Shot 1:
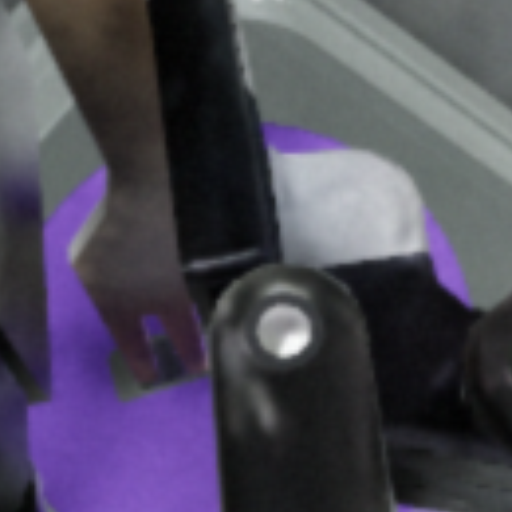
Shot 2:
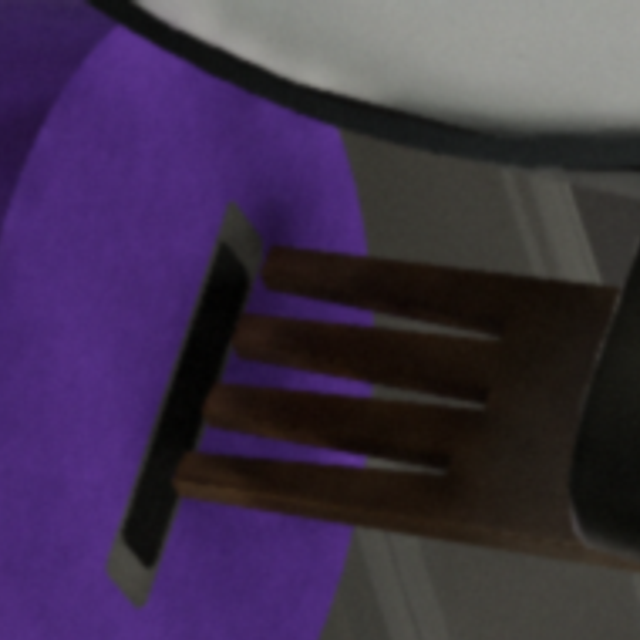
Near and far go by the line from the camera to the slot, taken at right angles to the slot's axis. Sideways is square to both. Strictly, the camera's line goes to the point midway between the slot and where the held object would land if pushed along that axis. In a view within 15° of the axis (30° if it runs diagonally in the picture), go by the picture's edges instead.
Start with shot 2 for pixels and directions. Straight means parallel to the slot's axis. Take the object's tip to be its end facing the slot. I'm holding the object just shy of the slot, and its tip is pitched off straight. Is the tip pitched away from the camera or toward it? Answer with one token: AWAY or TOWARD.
TOWARD
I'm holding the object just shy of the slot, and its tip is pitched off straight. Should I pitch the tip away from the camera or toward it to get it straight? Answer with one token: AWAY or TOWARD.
AWAY
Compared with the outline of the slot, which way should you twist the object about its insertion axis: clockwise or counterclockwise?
Twist it counterclockwise.
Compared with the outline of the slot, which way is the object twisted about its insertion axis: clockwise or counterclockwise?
It's twisted clockwise.
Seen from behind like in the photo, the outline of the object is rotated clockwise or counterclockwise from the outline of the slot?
clockwise
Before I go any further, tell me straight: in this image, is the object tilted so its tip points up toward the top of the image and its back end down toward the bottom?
Yes
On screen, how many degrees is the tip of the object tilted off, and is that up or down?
3°, up
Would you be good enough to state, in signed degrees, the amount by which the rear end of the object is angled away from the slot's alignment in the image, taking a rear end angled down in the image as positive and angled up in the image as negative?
+3°
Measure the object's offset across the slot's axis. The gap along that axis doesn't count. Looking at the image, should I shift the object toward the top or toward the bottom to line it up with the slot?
Shift it toward the bottom of the image.
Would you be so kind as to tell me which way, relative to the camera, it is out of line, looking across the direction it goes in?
Toward the camera
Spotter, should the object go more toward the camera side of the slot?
No
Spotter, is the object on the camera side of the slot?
Yes
